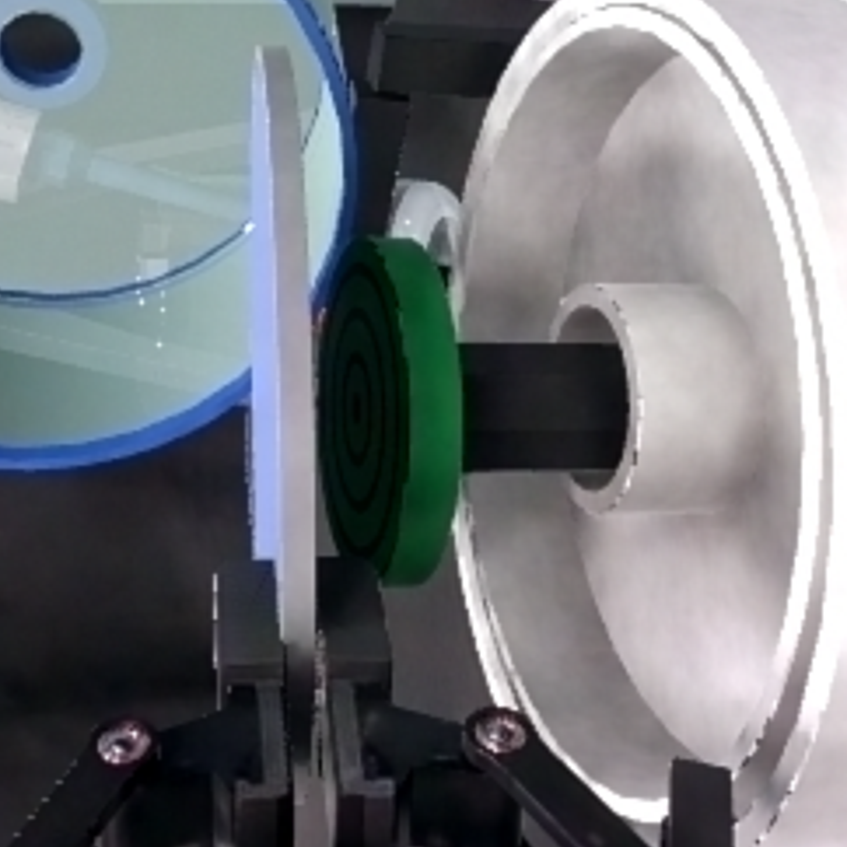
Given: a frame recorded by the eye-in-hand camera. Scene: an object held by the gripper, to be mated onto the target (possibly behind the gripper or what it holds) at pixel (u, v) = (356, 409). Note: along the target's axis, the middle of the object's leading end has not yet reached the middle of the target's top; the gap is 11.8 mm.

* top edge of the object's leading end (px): (280, 57)
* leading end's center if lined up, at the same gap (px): (282, 409)
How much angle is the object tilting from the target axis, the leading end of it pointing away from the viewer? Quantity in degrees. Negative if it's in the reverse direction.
-9
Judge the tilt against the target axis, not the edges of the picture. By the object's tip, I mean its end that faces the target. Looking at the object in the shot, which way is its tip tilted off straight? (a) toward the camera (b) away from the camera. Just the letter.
a
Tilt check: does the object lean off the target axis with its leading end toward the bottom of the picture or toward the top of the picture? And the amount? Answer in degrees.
1° up
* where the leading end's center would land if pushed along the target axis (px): (363, 408)
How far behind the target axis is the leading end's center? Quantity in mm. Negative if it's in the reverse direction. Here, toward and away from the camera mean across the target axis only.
-4.1
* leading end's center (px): (288, 409)
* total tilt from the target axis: 9°
